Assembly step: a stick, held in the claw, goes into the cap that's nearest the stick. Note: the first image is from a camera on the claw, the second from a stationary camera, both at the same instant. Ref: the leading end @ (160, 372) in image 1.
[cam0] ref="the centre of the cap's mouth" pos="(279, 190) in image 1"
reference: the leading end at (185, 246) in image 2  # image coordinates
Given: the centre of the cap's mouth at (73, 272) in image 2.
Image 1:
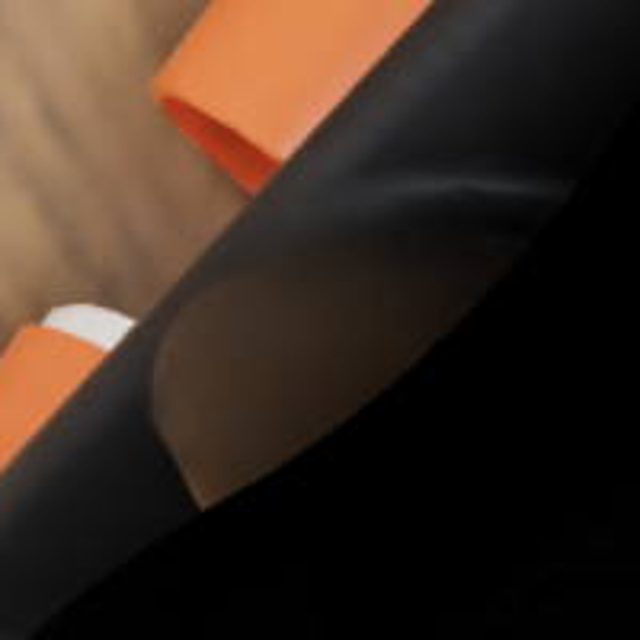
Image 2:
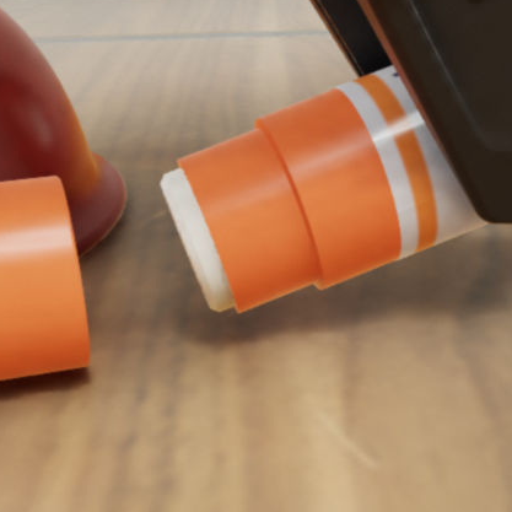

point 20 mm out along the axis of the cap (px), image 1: (111, 396)
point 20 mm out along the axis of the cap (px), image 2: (214, 253)
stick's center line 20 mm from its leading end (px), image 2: (314, 195)
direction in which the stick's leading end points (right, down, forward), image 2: [-0.93, 0.37, -0.06]
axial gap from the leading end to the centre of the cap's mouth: 16 mm
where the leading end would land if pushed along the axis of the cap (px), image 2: (71, 261)
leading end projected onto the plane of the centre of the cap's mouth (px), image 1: (297, 204)
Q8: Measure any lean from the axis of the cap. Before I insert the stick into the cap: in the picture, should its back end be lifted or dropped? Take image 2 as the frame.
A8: Dropped
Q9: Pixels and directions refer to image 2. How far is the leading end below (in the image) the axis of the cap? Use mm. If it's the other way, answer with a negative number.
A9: -1
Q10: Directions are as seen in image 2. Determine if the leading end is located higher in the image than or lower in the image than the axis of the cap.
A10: higher
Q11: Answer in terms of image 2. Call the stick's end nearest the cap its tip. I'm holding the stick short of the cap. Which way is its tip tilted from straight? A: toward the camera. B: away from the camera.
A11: B
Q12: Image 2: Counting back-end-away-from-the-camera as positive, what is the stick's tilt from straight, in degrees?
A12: -10 degrees
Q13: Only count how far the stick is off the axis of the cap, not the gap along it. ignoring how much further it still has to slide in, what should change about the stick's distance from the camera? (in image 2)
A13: make it closer
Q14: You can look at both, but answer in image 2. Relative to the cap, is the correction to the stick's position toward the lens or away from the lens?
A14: Toward the lens
